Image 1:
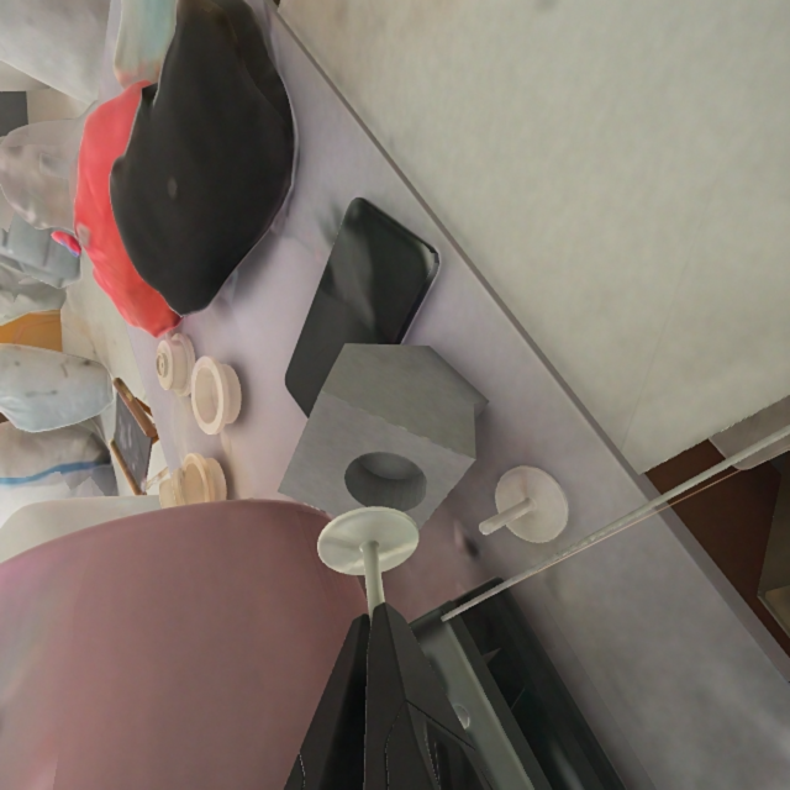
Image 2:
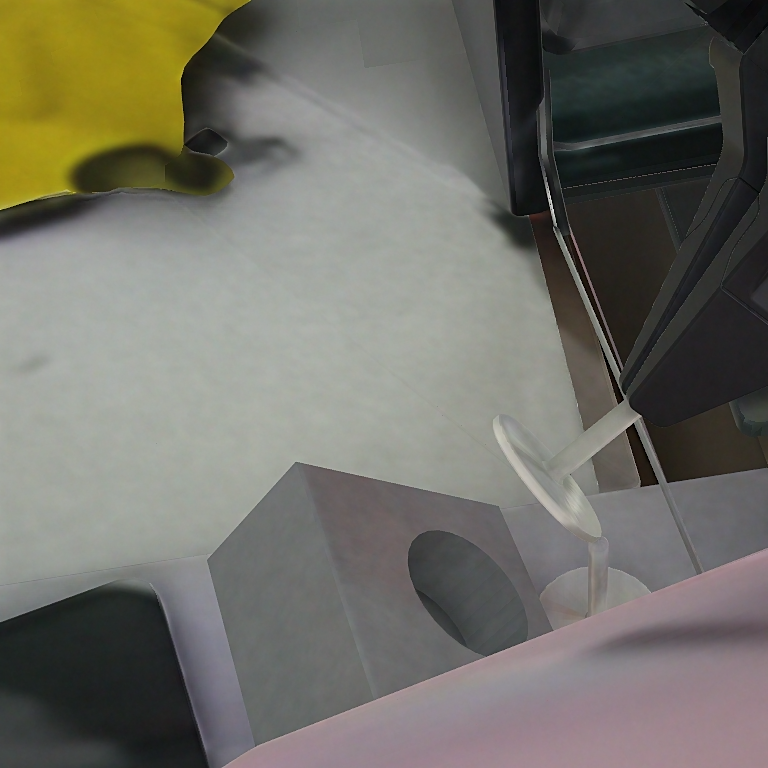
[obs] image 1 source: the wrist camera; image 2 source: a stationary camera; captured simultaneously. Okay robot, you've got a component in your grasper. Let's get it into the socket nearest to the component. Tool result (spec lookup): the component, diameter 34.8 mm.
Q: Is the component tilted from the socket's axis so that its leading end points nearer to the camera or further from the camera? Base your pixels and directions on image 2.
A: Nearer

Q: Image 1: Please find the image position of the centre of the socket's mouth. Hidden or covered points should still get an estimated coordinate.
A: [385, 484]

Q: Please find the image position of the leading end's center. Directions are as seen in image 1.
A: [368, 540]

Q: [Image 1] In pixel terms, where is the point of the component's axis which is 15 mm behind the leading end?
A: [373, 579]

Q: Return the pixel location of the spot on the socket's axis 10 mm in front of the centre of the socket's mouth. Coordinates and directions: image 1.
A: [381, 501]

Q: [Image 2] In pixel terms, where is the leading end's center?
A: [543, 480]

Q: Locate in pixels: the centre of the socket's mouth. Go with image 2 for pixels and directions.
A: [469, 592]

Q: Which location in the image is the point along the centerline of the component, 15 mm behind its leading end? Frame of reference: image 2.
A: [595, 438]

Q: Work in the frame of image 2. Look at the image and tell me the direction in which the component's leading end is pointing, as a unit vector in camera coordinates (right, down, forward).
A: [-0.73, 0.63, 0.25]

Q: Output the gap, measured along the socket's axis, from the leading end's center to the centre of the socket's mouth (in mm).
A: 34

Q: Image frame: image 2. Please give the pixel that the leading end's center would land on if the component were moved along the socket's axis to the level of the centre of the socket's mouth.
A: [449, 568]

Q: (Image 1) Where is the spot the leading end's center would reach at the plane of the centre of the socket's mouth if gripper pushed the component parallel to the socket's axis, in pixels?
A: [383, 471]
